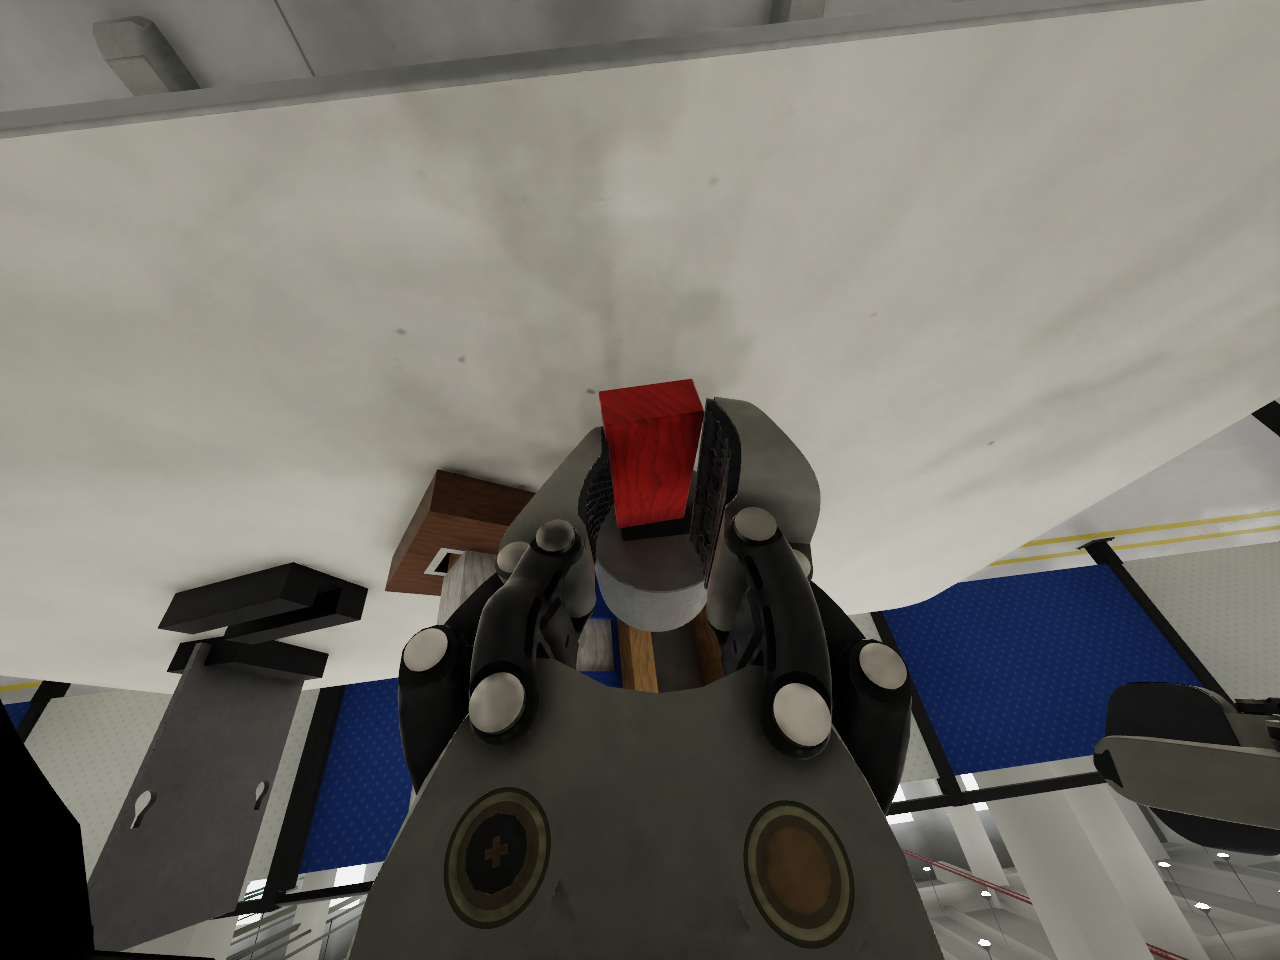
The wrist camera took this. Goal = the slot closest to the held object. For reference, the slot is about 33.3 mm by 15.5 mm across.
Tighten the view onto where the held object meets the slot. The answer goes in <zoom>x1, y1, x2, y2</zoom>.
<zoom>580, 390, 800, 610</zoom>
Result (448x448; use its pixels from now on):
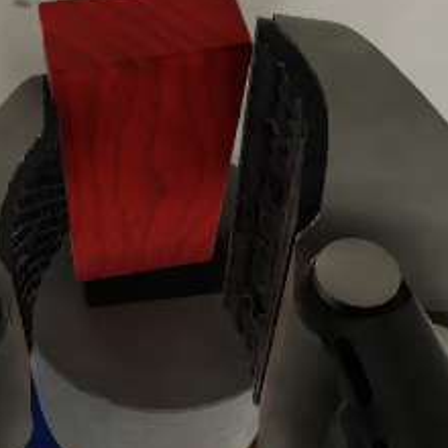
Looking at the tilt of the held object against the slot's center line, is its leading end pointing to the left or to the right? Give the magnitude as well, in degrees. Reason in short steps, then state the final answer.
Leading end at (143, 261)
50 mm back along its center line: (143, 105)
If it were straight, that would be at (148, 108)
The difference has a component of 5.7 px to the left
At about 6.44 px/mm, that's 5.7 / 6.44 = 0.9 mm
Its rear end leans asin(0.9 / 50) = 1° that way, so its leading end points to the right
Answer: Right, 1°
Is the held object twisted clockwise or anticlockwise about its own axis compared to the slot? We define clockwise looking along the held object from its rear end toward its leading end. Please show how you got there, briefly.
Across its leading end, its midline runs from (75, 272) to (209, 250)
Matched to the slot, that would run from (74, 269) to (210, 253)
So it's rolled about 3° anticlockwise
Answer: Anticlockwise
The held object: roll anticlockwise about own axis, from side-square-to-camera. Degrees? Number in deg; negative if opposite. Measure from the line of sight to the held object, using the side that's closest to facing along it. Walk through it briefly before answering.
Across its leading end, its midline runs from (75, 272) to (209, 250)
Square to the camera, that would run from (74, 261) to (211, 261)
So it's rolled about 11° anticlockwise
Answer: 11
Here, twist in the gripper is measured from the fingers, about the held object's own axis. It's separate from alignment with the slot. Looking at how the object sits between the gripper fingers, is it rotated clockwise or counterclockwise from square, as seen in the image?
Counterclockwise
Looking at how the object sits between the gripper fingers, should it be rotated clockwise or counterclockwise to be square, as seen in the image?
Clockwise
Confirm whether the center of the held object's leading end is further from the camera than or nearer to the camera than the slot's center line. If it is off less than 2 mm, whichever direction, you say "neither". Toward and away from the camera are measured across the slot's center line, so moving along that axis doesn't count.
neither
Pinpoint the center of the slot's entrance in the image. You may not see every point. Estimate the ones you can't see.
(161, 265)
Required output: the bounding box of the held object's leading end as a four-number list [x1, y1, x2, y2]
[75, 240, 210, 283]
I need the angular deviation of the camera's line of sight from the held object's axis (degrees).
29°
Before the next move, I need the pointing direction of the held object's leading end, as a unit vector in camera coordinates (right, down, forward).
[0.02, 0.56, 0.83]
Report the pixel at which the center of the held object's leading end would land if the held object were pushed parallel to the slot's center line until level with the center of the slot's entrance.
(142, 266)
